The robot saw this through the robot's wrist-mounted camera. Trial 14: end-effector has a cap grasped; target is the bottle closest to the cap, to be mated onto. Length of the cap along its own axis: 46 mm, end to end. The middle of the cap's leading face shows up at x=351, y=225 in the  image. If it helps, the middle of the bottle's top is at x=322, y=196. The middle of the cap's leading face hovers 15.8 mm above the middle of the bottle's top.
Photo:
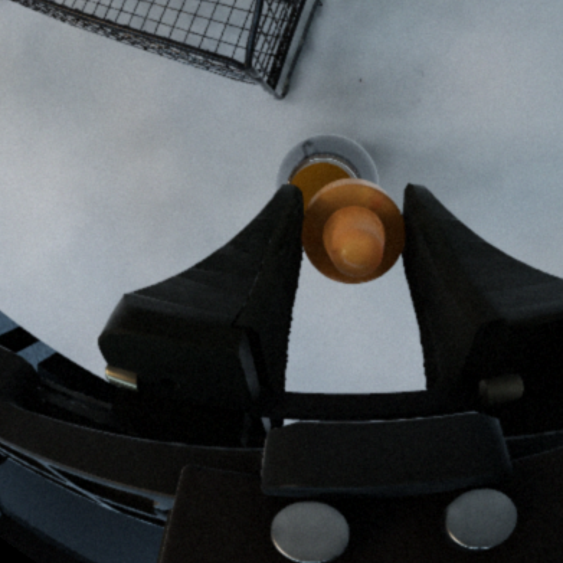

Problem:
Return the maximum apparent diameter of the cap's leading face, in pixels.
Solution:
96
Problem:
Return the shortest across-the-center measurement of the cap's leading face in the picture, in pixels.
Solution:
92
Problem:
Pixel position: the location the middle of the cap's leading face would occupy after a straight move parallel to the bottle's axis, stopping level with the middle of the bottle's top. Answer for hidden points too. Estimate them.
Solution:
x=350, y=218
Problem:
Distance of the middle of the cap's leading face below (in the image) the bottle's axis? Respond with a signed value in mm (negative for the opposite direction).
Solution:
8.1
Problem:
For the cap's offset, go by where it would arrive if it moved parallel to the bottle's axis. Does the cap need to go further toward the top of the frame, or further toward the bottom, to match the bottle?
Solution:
Further toward the top
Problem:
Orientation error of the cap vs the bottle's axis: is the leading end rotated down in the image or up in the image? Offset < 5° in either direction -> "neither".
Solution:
neither
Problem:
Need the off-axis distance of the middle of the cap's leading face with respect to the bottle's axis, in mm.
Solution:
12.9
